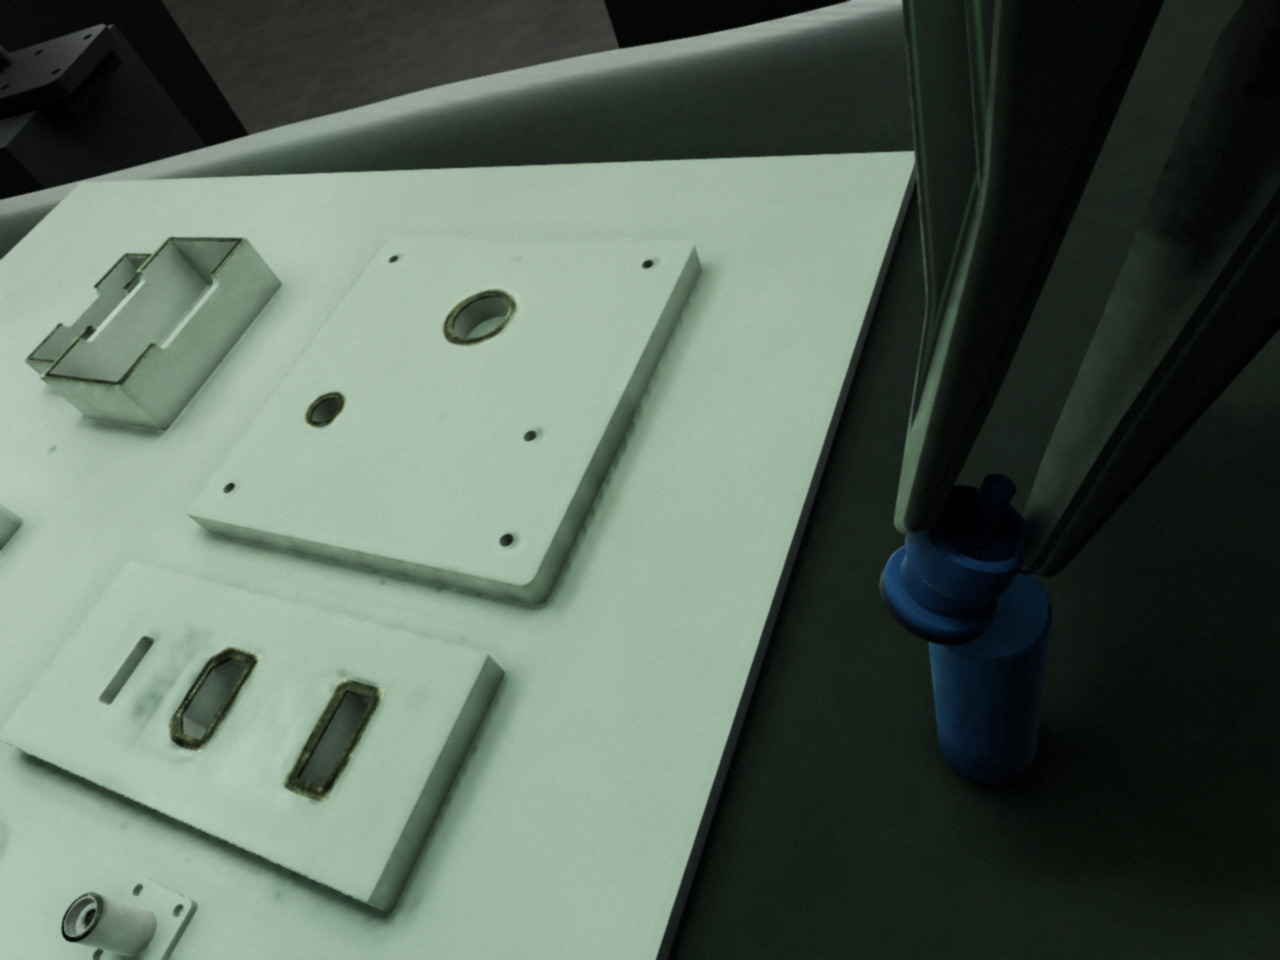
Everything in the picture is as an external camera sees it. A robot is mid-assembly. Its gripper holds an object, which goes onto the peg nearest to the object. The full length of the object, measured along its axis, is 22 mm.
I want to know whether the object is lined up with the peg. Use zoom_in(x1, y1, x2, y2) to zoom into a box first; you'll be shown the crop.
zoom_in(810, 400, 1160, 750)
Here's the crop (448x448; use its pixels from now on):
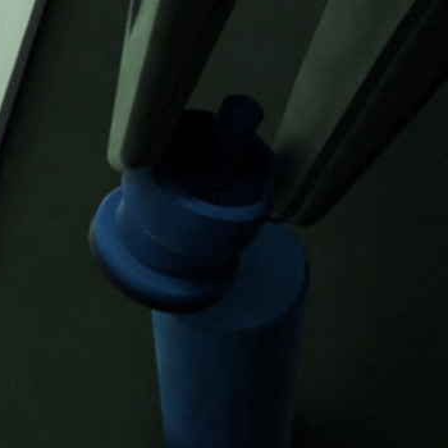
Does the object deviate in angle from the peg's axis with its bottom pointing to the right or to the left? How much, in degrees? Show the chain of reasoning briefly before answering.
Bottom at (158, 255)
20 mm back along its center line: (234, 123)
If it were straight, that would be at (148, 143)
The difference has a component of 87.0 px to the right
At about 12.15 px/mm, that's 87.0 / 12.15 = 7.2 mm
Its back end leans asin(7.2 / 20) = 21° that way, so its bottom points to the left
Answer: left, 21°
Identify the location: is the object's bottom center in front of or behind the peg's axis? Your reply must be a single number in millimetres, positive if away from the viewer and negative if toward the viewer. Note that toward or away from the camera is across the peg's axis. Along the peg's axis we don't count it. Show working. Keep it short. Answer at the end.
Bottom at (158, 255), peg at (226, 264)
Gap along the axis ≈ 7.6 mm
Pushed straight on, it lands at (161, 290)
Its miss has a component of 26.6 px toward the viewer
Scale that way ≈ 8.51 px/mm
Offset = 26.6 / 8.51 = 3.1 mm
Answer: -3.1
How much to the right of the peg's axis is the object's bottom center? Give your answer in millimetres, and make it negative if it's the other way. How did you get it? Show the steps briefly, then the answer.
Bottom at (158, 255), peg at (226, 264)
Gap along the axis ≈ 7.6 mm
Pushed straight on, it lands at (161, 290)
Its miss has a component of 66.1 px to the left
Scale that way ≈ 10.1 px/mm
Offset = 66.1 / 10.1 = 6.5 mm
Answer: -6.5
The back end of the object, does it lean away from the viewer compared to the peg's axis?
yes
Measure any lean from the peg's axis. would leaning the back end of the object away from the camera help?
no
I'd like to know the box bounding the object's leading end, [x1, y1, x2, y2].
[87, 198, 230, 317]
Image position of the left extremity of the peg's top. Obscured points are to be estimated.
(146, 263)
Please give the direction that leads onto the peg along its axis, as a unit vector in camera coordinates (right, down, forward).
[0.29, 0.59, 0.75]
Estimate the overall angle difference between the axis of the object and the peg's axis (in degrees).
23°
